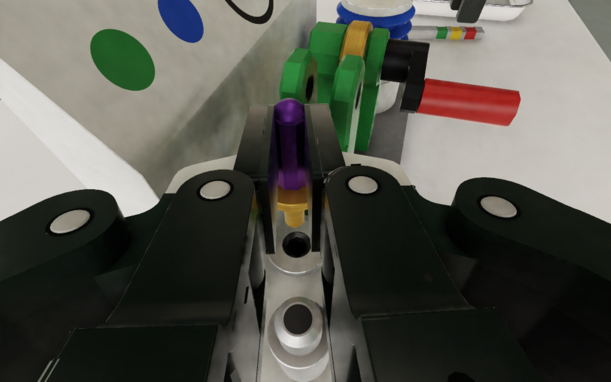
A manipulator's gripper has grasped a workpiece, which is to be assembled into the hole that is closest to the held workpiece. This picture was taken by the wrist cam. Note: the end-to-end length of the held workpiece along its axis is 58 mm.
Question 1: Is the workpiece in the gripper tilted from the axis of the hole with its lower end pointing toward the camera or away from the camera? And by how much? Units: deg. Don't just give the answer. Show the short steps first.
If it were straight, the workpiece would be seen about 32° from end-on
It's seen about 34° from end-on
Its upper end leans 34 - 32 = 2° away from the camera, so its lower end points toward the camera
Answer: 2 degrees toward
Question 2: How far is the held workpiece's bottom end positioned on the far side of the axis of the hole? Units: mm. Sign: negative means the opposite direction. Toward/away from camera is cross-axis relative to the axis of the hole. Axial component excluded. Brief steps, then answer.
Lower end at (295, 223), hole at (296, 244)
Gap along the axis ≈ 8.2 mm
Pushed straight in, it lands at (296, 233)
Its miss has a component of 11.0 px away from the camera
Scale that way ≈ 2.03 px/mm
Offset = 11.0 / 2.03 = 5.4 mm
Answer: 5.4
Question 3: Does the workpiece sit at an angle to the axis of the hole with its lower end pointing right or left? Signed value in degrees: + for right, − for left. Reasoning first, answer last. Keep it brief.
Lower end at (295, 223)
50 mm back along its center line: (290, 126)
If it were straight, that would be at (285, 131)
The difference has a component of 5.0 px right
At about 3.46 px/mm, that's 5.0 / 3.46 = 1.4 mm
Its upper end leans asin(1.4 / 50) = 2° that way, so its lower end points left
Answer: -2
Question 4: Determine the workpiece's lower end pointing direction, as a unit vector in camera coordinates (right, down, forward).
[0.00, 0.65, 0.76]
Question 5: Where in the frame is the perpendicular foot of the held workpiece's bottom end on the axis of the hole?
(295, 234)
